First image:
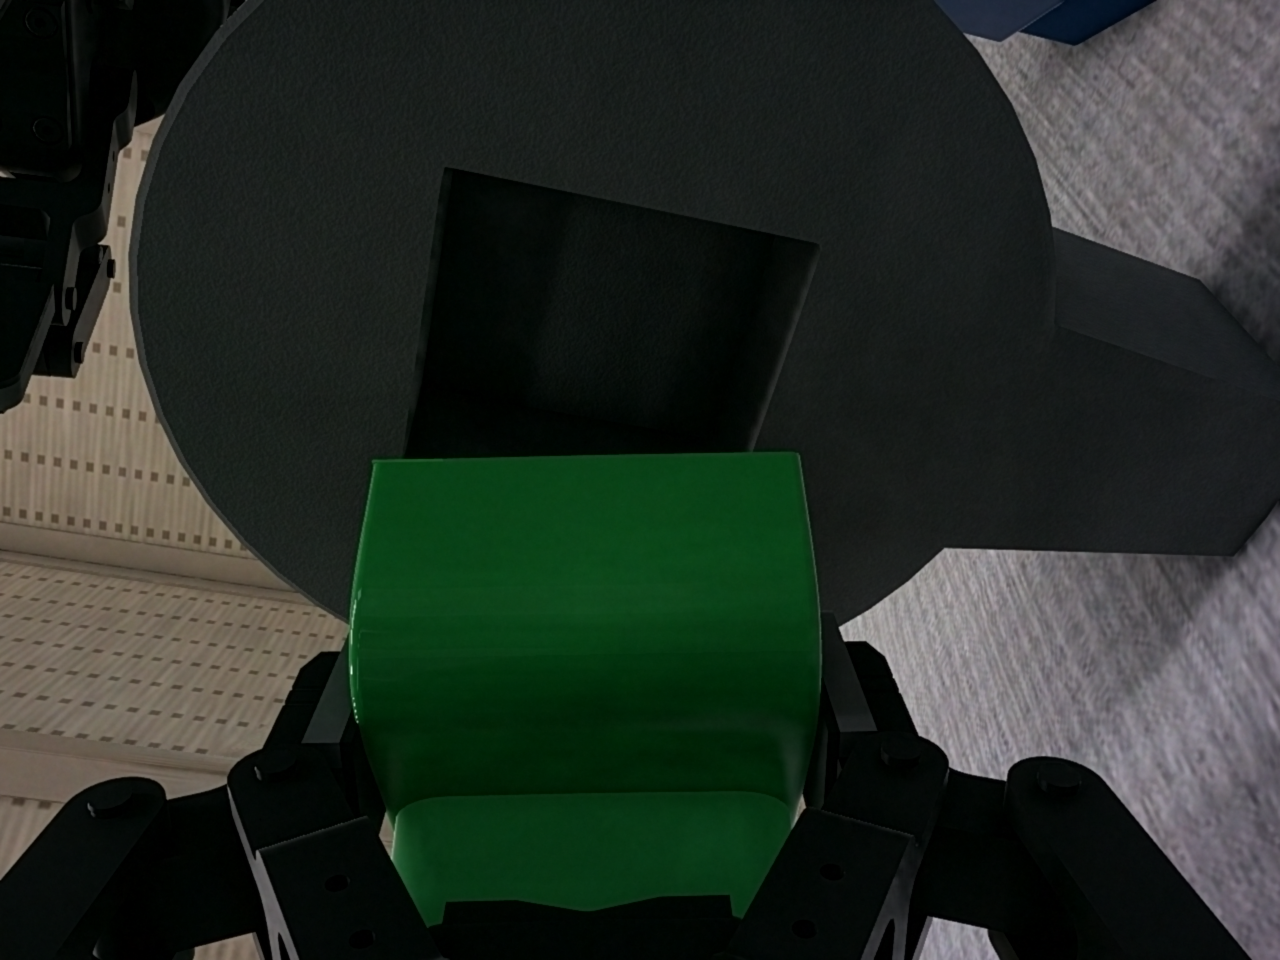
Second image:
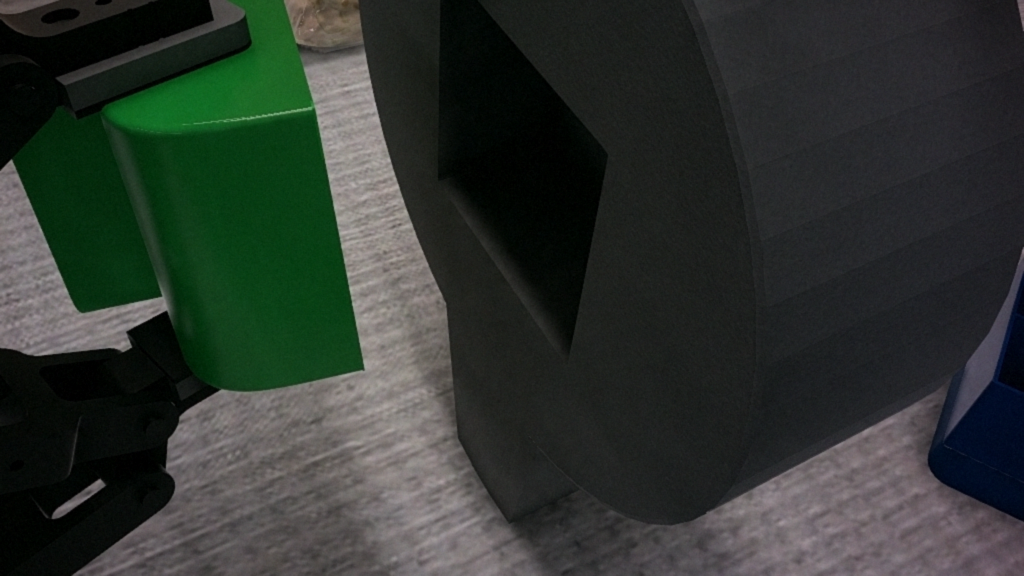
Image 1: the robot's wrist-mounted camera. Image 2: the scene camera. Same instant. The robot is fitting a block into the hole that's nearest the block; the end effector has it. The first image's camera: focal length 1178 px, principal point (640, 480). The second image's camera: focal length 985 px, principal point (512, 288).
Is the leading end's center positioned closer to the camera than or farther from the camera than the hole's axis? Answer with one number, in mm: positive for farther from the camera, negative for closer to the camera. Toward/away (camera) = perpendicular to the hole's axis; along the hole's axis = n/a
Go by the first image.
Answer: +20
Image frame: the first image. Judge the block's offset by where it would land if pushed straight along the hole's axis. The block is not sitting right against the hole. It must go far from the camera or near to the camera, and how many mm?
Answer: Near to the camera, by 20 mm.
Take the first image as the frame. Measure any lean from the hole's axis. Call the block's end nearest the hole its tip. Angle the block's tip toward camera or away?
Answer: away
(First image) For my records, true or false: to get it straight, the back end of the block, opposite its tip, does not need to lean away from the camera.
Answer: True
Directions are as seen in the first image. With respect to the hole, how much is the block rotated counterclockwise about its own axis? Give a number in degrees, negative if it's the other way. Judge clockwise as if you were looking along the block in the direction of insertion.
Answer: +13.3
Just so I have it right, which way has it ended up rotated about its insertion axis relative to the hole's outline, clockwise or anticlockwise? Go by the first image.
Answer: Anticlockwise
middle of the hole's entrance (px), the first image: (598, 371)
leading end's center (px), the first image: (592, 583)
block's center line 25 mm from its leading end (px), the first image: (591, 715)
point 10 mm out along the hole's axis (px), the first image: (597, 400)
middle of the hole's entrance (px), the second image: (506, 170)
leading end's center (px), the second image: (320, 169)
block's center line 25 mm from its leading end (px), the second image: (202, 192)
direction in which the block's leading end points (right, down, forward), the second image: [0.96, -0.21, 0.19]
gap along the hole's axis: 35 mm
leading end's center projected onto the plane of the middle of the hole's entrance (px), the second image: (462, 124)
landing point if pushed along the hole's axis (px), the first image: (593, 463)
